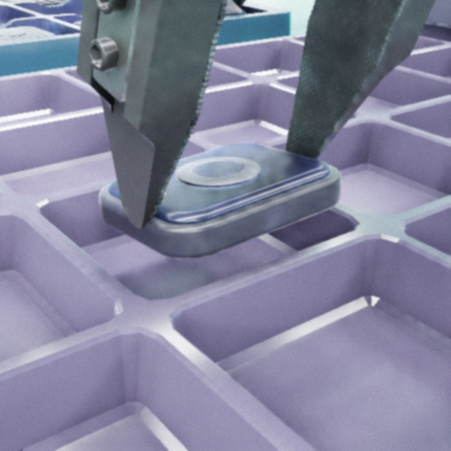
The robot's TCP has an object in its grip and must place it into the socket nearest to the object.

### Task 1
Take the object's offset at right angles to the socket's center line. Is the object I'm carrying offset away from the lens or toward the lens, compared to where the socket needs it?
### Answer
It's offset toward the lens.
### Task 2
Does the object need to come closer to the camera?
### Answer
No.
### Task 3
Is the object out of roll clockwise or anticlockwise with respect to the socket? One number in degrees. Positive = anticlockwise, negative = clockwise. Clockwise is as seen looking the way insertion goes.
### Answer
-1
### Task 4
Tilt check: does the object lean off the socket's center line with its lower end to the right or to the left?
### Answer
right
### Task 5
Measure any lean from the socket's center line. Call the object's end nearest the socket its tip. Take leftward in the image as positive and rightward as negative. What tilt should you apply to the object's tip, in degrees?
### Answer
7°
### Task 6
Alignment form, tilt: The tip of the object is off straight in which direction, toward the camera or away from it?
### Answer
The tip is off straight by 4° toward the camera.
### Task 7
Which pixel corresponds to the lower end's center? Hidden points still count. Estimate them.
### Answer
[220, 210]
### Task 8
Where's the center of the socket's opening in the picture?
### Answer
[194, 213]
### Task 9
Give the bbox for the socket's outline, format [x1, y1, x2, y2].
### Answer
[29, 154, 367, 305]
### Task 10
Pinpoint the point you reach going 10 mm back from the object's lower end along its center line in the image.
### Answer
[218, 171]
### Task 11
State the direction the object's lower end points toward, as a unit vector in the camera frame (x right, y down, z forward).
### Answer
[0.10, 0.92, 0.38]
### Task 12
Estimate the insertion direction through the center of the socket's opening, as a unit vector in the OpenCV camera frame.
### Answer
[-0.02, 0.89, 0.45]
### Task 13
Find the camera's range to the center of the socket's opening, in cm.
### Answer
17.5 cm
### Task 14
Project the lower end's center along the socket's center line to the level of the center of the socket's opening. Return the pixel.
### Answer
[218, 235]
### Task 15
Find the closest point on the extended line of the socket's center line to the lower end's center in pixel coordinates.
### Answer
[196, 190]
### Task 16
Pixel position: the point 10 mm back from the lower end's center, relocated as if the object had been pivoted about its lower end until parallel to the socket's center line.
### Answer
[223, 172]
